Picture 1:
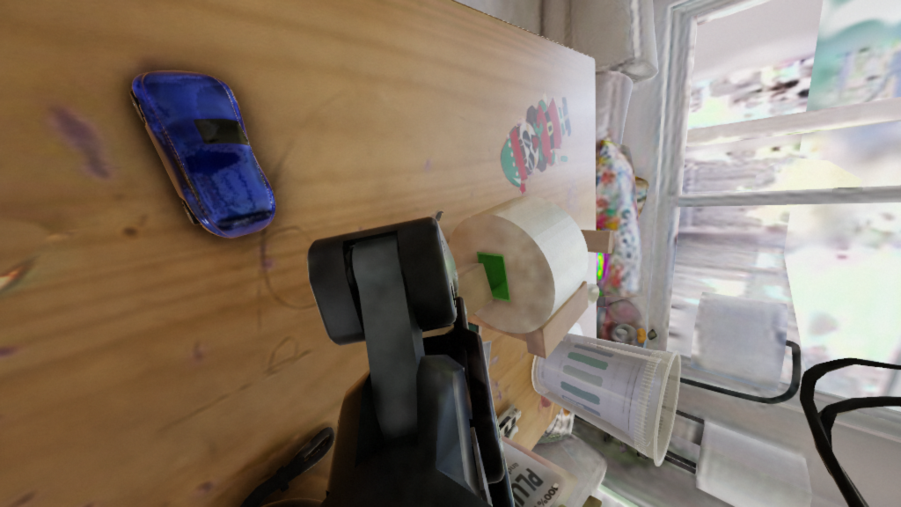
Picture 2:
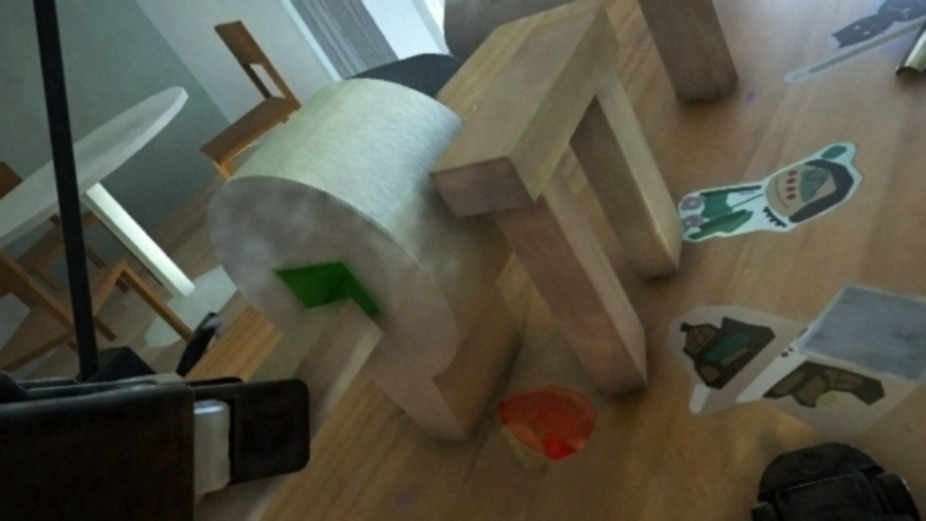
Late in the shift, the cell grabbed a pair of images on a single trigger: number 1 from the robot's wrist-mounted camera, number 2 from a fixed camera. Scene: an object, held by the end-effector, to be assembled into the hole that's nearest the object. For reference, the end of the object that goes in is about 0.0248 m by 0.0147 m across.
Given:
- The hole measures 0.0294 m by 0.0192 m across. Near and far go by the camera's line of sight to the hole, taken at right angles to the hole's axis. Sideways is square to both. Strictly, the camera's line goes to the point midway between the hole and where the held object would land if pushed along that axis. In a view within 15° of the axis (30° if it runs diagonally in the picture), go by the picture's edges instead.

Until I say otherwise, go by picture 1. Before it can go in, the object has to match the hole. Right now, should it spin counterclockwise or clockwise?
clockwise
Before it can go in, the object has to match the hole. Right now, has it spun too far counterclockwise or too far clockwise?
counterclockwise
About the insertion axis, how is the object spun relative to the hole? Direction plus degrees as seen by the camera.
CCW 8°
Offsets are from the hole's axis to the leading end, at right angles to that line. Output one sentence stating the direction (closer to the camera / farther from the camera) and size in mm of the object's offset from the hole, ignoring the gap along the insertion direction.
The object is 8.3 mm farther from the camera.
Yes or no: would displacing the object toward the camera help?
Yes
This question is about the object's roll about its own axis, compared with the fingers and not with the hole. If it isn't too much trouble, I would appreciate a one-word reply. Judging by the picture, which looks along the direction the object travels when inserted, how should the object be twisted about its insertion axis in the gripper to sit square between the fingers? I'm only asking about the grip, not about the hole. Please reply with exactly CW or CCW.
CW
